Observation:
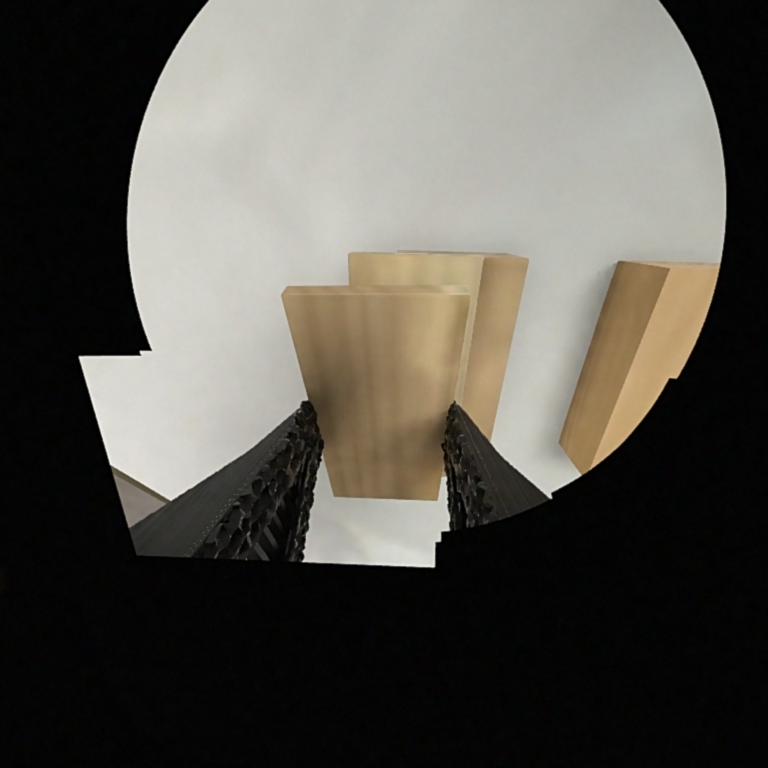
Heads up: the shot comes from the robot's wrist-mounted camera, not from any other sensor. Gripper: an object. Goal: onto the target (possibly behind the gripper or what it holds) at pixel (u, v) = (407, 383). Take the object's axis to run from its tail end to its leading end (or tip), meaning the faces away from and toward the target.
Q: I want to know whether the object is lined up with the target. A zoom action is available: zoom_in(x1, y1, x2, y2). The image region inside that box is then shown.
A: zoom_in(210, 110, 650, 550)
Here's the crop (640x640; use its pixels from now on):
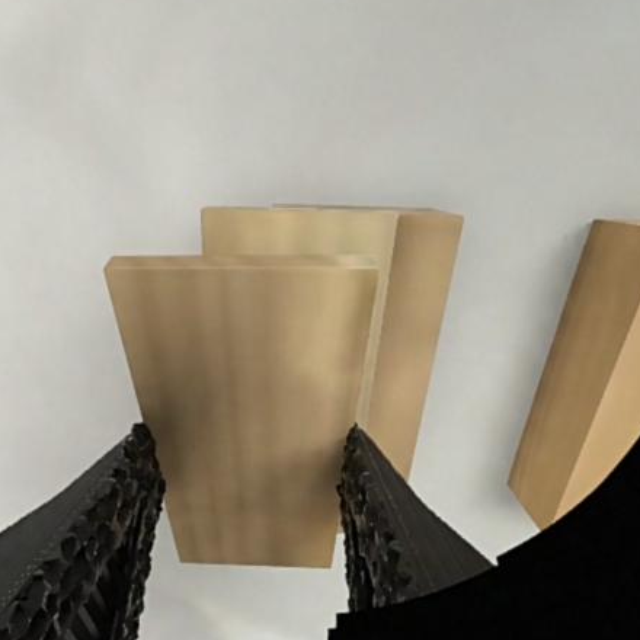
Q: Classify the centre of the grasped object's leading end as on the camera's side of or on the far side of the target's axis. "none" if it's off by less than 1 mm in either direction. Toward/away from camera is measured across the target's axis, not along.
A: far side
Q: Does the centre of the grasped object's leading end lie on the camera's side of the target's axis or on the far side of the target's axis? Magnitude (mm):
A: 3.5 mm to the far side
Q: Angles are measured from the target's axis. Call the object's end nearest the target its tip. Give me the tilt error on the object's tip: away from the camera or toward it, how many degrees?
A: Toward the camera, 15°
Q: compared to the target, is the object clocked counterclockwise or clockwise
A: counterclockwise
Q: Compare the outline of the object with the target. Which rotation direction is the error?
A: Counterclockwise
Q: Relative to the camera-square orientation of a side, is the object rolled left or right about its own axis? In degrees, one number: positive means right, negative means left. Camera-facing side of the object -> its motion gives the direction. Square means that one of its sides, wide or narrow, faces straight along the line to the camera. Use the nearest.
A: -5
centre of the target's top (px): (287, 397)
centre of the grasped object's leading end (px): (250, 443)
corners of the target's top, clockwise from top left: (199, 207), (400, 212), (351, 535), (208, 527)
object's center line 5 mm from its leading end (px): (249, 458)
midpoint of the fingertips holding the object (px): (250, 441)
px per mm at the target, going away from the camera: 3.2
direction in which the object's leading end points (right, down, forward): [0.06, -0.66, 0.75]
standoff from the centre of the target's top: 20.0 mm
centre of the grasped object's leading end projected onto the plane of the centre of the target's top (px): (254, 406)
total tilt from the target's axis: 15°
